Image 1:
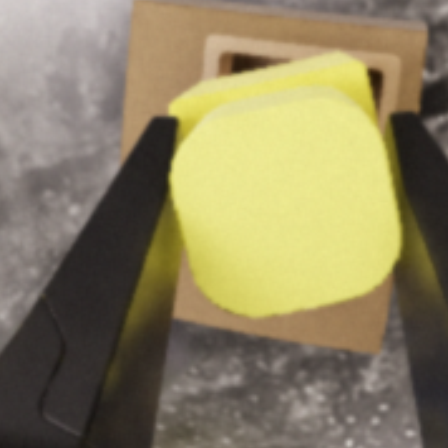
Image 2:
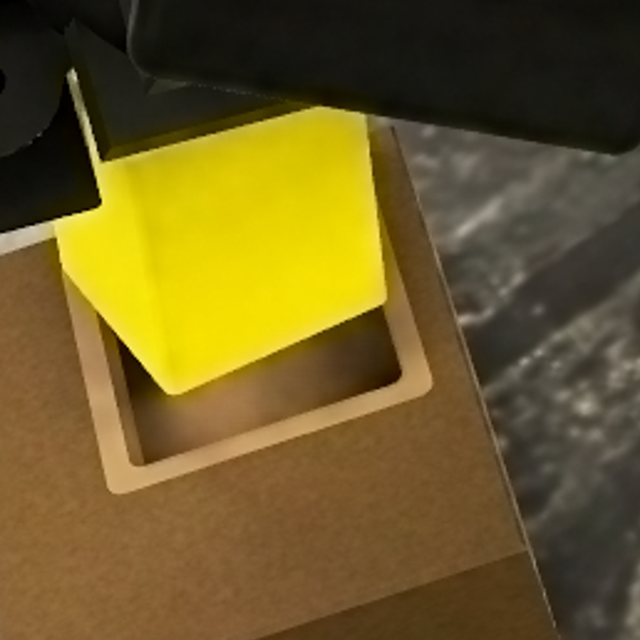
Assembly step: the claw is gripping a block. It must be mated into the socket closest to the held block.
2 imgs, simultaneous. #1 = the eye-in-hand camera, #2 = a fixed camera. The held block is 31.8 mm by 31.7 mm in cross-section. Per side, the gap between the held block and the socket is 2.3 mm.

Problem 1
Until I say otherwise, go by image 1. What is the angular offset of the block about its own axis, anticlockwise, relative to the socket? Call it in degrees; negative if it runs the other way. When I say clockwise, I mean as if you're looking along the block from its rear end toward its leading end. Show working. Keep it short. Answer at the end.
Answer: Across its leading end, its midline runs from [212, 155] to [360, 123]
Matched to the socket, that would run from [210, 131] to [361, 147]
So it's rolled about 19° anticlockwise
Final answer: 19
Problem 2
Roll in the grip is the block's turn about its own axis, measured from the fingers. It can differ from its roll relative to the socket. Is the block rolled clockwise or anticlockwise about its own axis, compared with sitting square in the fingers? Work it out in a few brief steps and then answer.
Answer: Across its leading end, its midline runs from [212, 155] to [360, 123]
Square in the fingers, that would run from [210, 140] to [361, 137]
So it's rolled about 11° anticlockwise
Final answer: anticlockwise
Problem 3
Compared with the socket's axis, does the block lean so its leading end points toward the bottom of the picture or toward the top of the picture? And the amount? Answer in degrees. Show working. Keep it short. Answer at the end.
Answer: Leading end at [286, 140]
50 mm back along its center line: [286, 197]
If it were straight, that would be at [223, 219]
The difference has a component of 24.5 px toward the top of the picture
At about 6.59 px/mm, that's 24.5 / 6.59 = 3.7 mm
Its rear end leans asin(3.7 / 50) = 4° that way, so its leading end points toward the bottom of the picture
Final answer: down, 4 degrees
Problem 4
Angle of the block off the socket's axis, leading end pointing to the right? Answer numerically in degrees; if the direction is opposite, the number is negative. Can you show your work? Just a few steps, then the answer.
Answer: Leading end at [286, 140]
50 mm back along its center line: [286, 197]
If it were straight, that would be at [223, 219]
The difference has a component of 62.0 px to the right
At about 7.0 px/mm, that's 62.0 / 7.0 = 8.9 mm
Its rear end leans asin(8.9 / 50) = 10° that way, so its leading end points to the left
Final answer: -10
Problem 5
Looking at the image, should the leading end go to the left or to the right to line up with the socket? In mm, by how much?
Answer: right, 0.2 mm
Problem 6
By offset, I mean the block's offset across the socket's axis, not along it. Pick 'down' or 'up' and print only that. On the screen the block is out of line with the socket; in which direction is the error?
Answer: up
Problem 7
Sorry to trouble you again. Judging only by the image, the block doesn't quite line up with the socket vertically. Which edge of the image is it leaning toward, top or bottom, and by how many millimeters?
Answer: Top, 1.9 mm
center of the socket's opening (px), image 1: [292, 141]
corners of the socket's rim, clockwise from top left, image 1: [219, 50], [384, 69], [363, 229], [205, 205]
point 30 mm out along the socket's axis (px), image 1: [263, 180]
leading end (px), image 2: [223, 283]
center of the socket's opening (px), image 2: [241, 325]
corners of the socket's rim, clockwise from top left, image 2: [87, 272], [346, 186], [404, 380], [131, 470]
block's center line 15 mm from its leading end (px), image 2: [208, 192]
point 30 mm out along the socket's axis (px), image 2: [176, 167]
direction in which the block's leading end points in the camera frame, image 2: [0.07, 0.74, 0.67]
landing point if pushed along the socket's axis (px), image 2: [236, 315]
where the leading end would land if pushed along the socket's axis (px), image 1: [291, 133]
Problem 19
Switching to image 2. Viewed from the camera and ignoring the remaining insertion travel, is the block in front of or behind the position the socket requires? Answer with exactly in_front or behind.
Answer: behind
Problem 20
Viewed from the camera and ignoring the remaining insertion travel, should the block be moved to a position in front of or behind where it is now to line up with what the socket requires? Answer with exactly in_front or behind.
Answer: in_front
